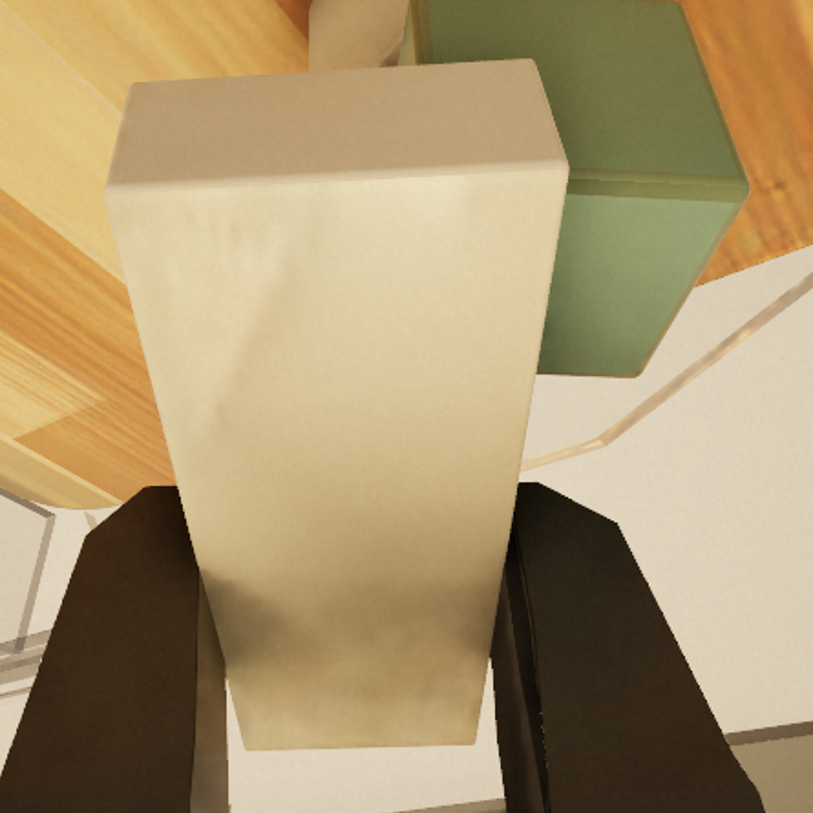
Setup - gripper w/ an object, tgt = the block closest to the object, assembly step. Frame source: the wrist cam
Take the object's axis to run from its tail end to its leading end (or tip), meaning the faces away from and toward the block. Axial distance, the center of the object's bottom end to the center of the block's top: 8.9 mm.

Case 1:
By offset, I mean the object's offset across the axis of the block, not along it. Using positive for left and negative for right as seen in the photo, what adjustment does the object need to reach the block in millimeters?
-22 mm
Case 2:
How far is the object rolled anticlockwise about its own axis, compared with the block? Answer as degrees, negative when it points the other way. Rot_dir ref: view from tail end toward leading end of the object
7
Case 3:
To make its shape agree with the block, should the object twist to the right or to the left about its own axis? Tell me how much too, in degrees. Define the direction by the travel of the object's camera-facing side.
7° right
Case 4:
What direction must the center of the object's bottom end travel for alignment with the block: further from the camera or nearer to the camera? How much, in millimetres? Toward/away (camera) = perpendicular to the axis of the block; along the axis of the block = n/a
12 mm nearer
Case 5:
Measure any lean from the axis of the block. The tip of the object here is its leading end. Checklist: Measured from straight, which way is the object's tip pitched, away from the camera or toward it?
The tip is pitched 7° away from the camera.
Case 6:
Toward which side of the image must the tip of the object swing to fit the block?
Right
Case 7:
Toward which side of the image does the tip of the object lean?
Left
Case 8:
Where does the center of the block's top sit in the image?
(550, 292)
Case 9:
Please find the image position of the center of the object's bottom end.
(346, 449)
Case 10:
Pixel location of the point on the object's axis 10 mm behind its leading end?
(350, 529)
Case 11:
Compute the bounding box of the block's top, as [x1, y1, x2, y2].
[382, 172, 764, 385]
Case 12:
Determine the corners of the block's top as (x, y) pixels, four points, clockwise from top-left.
(426, 172), (764, 188), (644, 385), (382, 375)
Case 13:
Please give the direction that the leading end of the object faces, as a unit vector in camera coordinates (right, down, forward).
[0.00, -0.72, 0.70]
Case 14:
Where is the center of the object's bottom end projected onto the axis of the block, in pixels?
(564, 366)
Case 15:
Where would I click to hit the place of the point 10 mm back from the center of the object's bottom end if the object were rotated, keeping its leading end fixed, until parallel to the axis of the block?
(348, 536)
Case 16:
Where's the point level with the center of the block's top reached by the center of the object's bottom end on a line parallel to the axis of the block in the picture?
(344, 379)
